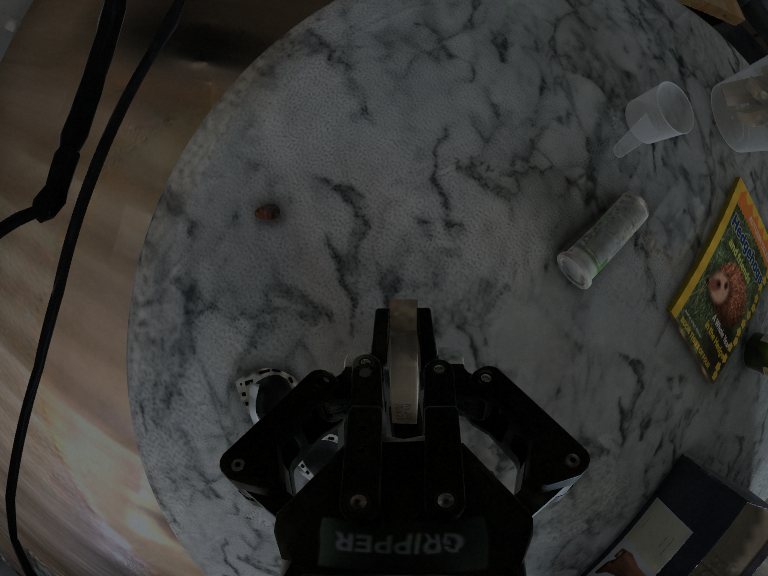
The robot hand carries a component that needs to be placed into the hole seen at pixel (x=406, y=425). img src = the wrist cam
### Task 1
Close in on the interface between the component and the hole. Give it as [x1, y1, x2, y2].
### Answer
[280, 260, 480, 460]
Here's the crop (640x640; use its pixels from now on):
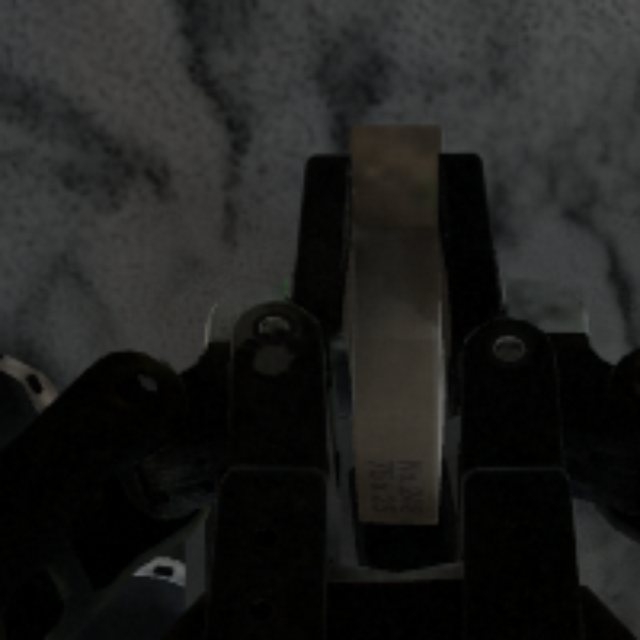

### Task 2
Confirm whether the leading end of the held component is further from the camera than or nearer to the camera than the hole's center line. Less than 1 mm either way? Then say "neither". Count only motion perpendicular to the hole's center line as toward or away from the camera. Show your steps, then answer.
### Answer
Leading end at (402, 473), hole at (406, 528)
Gap along the axis ≈ 3.5 mm
Pushed straight in, it lands at (403, 483)
Its miss has a component of 45.0 px further from the camera
Scale that way ≈ 4.2 px/mm
Offset = 45.0 / 4.2 = 10.7 mm
Final answer: Further

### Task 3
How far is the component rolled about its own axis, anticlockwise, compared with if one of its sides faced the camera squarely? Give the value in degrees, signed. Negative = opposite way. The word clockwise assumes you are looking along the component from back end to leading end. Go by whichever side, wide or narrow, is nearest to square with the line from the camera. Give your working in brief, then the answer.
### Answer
Across its leading end, its midline runs from (364, 472) to (440, 473)
Square to the camera, that would run from (364, 476) to (440, 469)
So it's rolled about 7° clockwise
Final answer: -7

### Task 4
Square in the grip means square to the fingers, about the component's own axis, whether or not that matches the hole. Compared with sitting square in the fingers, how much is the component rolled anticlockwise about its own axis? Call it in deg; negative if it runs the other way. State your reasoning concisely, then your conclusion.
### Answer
Across its leading end, its midline runs from (364, 472) to (440, 473)
Square in the fingers, that would run from (364, 474) to (440, 471)
So it's rolled about 4° clockwise
Final answer: -4

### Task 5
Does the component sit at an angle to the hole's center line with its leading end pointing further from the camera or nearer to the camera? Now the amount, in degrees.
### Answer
Nearer, 1 degree

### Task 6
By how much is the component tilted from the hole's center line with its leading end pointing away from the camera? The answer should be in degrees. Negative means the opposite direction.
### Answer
-1

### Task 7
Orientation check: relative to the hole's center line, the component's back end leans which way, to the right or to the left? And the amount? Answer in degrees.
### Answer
0 degrees

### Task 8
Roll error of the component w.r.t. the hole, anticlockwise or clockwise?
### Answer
Clockwise

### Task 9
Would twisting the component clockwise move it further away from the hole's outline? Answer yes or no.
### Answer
Yes
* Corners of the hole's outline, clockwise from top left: (356, 478), (438, 468), (458, 580), (370, 592)
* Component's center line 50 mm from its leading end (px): (387, 294)
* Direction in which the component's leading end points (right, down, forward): [0.09, 0.82, 0.56]
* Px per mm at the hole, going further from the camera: 4.3
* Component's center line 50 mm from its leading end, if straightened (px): (389, 298)
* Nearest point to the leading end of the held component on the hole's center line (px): (405, 518)
